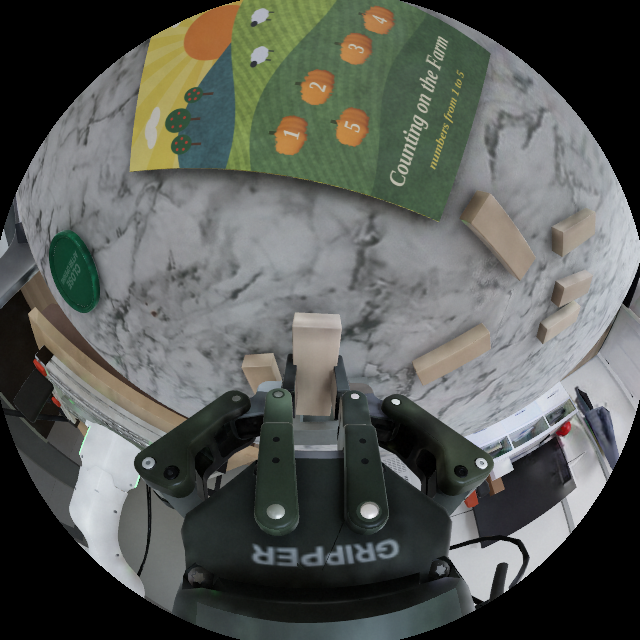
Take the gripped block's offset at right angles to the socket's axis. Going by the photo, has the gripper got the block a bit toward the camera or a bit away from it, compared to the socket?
A bit toward the camera, 5.7 mm.
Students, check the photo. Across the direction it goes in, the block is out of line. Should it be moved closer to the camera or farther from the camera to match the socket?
Farther
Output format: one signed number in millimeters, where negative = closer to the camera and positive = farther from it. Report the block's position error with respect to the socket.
-5.7
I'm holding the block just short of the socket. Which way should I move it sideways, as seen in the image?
Right.
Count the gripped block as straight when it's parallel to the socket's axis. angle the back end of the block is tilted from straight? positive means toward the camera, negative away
-4°
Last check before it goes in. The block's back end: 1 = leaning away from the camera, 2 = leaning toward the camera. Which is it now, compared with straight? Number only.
1
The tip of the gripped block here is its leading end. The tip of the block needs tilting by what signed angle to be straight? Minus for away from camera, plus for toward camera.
-4°
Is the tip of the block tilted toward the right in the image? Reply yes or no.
no
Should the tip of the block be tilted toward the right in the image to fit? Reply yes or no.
yes
